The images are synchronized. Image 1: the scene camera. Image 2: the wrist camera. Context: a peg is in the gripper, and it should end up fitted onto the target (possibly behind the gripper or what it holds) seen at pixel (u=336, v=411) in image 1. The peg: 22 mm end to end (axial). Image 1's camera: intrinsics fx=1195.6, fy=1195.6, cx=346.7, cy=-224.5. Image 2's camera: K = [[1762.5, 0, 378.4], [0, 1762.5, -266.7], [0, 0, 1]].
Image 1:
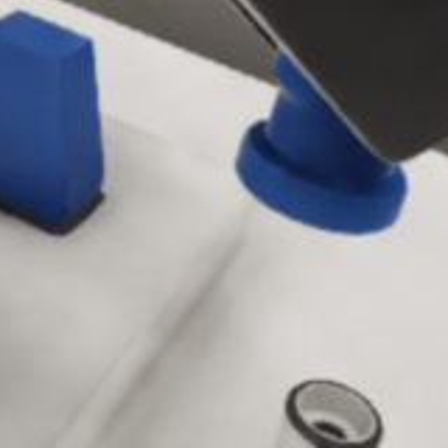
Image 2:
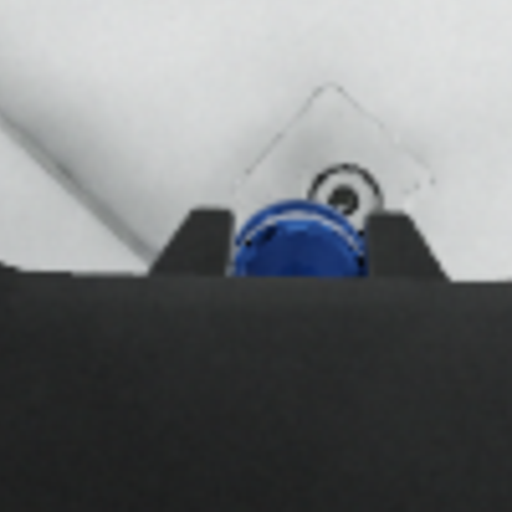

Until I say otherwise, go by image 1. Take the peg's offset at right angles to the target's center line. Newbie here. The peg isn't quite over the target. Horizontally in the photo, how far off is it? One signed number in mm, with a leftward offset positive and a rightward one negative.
+7.3 mm
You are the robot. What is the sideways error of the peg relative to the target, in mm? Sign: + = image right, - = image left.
-7.3 mm
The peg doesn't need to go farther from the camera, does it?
No, it doesn't.
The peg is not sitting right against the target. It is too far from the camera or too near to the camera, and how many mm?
Too far from the camera, by 2.0 mm.
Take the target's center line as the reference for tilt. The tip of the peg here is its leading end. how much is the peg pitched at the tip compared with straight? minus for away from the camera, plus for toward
+3°
